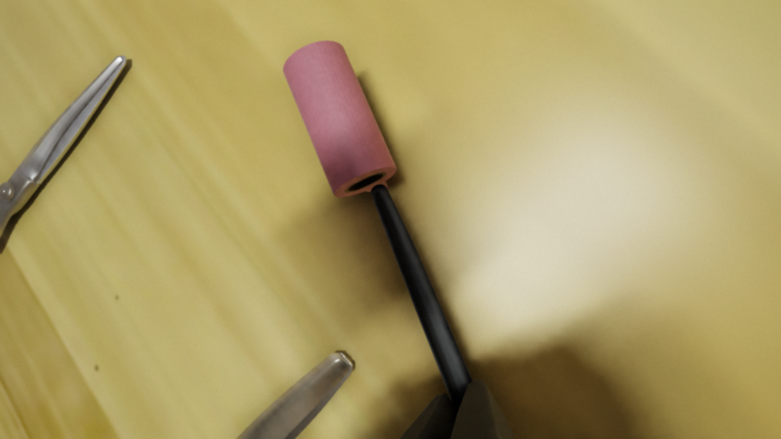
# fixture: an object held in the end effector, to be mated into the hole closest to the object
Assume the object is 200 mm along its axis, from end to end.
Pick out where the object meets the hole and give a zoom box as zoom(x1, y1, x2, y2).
zoom(310, 150, 470, 310)
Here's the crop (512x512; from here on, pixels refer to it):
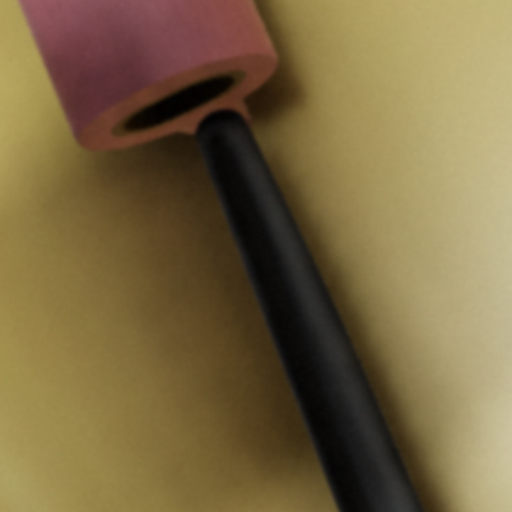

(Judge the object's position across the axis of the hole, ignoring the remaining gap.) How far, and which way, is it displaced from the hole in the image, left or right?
2.4 mm right

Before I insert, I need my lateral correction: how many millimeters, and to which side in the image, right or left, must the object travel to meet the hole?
2.4 mm, left

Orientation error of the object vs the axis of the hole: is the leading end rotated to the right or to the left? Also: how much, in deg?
1° right

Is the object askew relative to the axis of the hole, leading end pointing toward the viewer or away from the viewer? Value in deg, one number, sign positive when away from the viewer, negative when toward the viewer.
+1

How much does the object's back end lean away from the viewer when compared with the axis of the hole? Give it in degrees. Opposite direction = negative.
-1
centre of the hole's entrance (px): [178, 104]
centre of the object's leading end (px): [213, 112]
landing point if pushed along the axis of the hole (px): [205, 94]
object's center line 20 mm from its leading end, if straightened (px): [309, 335]
